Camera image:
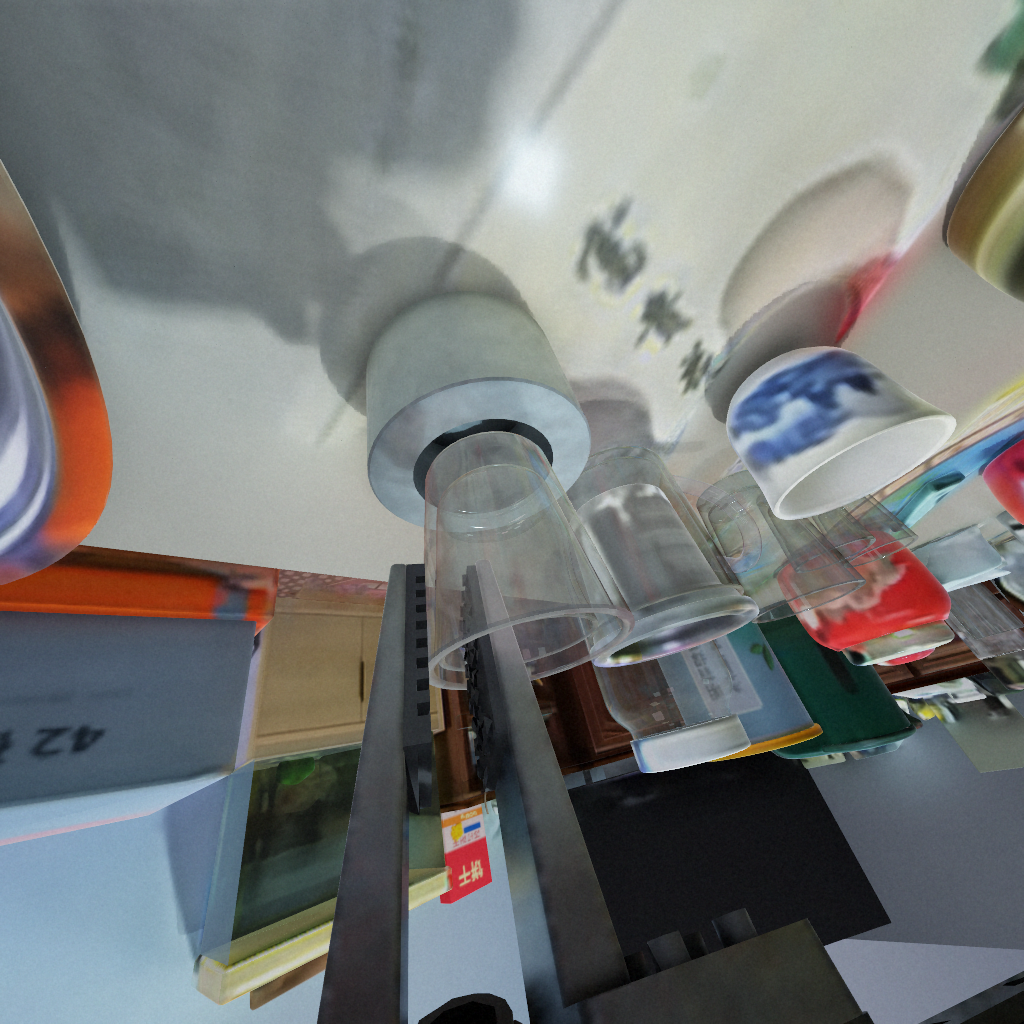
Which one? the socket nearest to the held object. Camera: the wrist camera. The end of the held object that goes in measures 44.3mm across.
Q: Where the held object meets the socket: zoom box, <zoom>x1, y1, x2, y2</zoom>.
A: <zoom>310, 280, 740, 710</zoom>
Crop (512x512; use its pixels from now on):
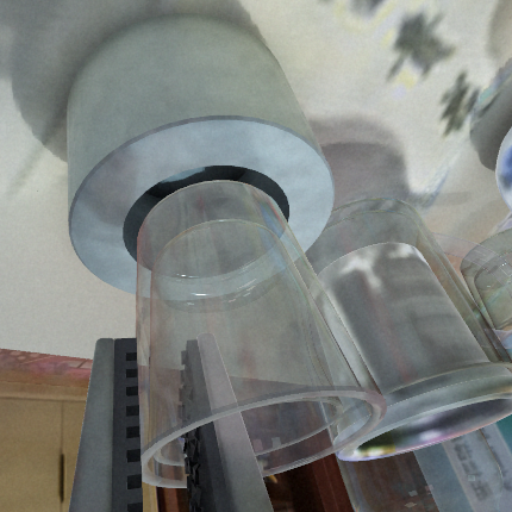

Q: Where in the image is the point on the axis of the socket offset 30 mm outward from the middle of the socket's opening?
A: (232, 327)

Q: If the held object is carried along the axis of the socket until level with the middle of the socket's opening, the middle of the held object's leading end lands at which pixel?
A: (209, 225)

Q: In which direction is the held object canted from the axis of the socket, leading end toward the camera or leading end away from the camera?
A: Away

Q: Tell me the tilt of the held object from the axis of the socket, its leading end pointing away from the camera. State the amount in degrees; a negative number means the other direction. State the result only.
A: 3

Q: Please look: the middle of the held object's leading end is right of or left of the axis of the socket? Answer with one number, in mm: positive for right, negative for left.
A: 0.3

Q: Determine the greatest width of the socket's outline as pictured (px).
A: 169 px

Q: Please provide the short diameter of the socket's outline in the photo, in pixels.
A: 109 px

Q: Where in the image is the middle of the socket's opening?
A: (208, 230)

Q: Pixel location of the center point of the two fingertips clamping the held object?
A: (156, 380)

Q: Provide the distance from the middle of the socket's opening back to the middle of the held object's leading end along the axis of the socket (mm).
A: 3.1 mm

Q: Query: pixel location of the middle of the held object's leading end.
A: (211, 234)

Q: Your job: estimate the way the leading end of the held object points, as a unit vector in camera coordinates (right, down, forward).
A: [-0.22, -0.78, 0.59]

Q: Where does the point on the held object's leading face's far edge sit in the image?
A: (221, 276)

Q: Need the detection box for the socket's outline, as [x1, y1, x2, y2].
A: [122, 165, 289, 278]

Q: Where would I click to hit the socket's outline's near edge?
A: (193, 168)

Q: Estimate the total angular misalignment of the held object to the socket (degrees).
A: 3°
